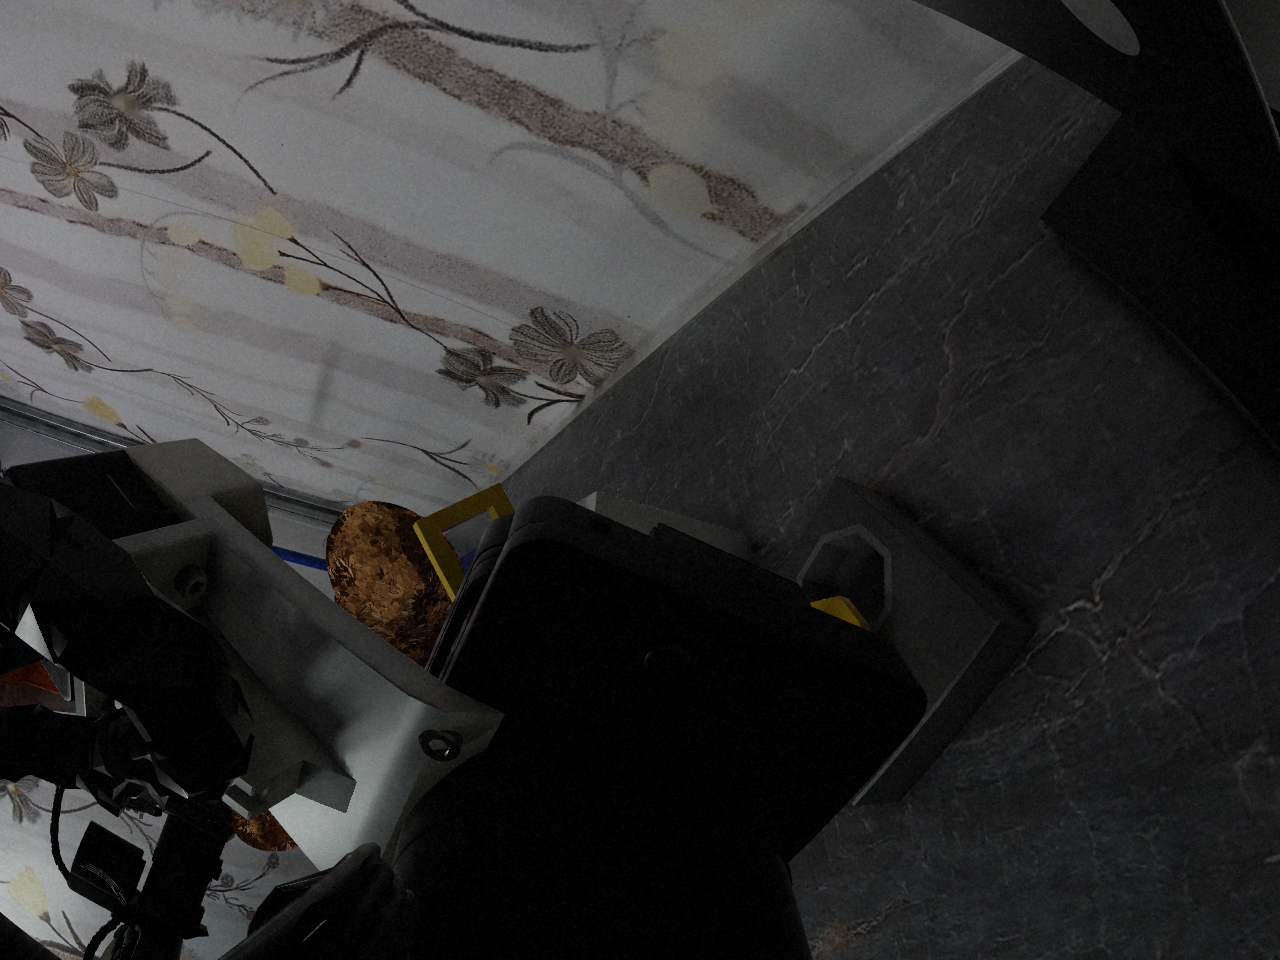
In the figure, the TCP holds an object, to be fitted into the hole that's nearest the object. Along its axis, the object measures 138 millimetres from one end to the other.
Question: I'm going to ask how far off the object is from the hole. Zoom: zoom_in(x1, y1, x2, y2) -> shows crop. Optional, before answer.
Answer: zoom_in(650, 470, 1050, 870)
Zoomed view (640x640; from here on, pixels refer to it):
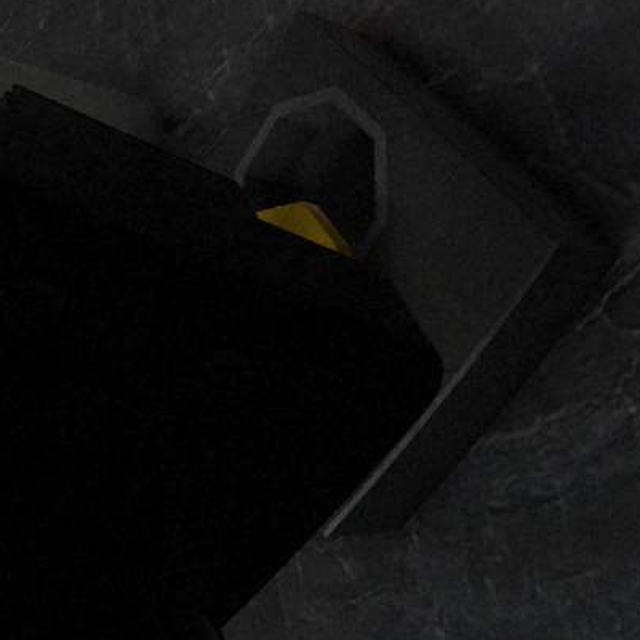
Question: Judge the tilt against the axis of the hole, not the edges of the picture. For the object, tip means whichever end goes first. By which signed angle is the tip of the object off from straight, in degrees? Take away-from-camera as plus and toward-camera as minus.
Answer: -4°
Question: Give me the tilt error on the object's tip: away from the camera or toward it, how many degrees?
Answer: Toward the camera, 4°
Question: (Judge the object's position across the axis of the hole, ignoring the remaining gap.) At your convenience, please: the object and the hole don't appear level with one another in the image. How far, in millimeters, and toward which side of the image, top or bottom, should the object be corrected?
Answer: Toward the top, 23 mm
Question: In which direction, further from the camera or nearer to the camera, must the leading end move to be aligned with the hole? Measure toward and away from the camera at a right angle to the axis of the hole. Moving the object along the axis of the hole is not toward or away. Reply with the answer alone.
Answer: further
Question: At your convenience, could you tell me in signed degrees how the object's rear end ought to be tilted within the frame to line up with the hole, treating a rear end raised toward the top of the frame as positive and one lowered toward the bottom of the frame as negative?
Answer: -5°
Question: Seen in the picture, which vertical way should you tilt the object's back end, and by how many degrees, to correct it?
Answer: Down, 5°
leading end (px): [284, 298]
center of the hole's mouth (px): [305, 194]
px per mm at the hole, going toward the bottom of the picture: 4.6
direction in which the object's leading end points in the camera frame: [0.86, 0.35, 0.36]
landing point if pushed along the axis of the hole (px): [303, 301]
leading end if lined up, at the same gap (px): [286, 189]
